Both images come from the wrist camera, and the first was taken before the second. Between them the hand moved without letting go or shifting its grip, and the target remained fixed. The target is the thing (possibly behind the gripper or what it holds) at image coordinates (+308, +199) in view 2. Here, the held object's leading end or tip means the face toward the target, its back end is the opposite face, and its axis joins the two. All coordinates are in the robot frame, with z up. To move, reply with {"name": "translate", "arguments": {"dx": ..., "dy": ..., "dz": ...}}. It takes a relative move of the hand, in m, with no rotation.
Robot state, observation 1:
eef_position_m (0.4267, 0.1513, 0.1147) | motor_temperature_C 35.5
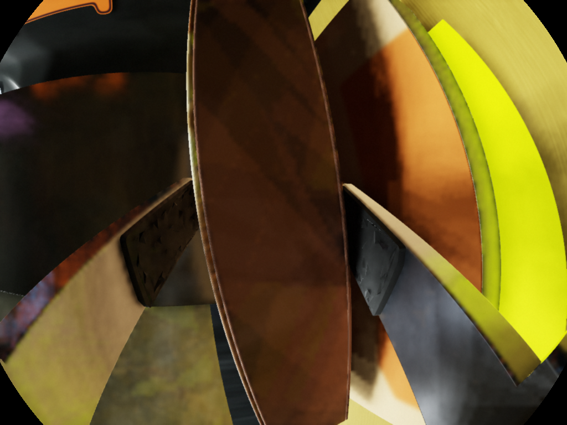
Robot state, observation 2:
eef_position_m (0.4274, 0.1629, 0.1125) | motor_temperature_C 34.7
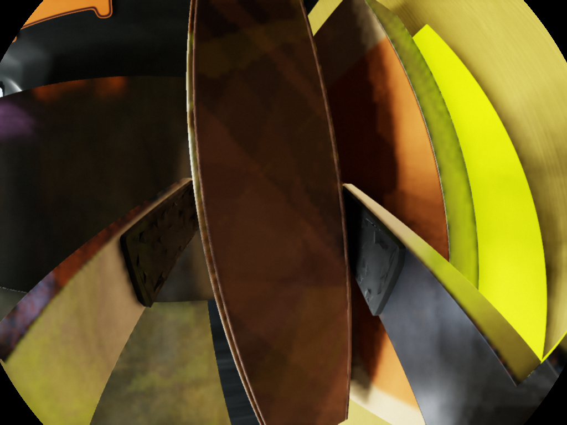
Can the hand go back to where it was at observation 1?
{"name": "translate", "arguments": {"dx": -0.0007, "dy": -0.0116, "dz": 0.0022}}
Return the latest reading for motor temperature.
34.7 C
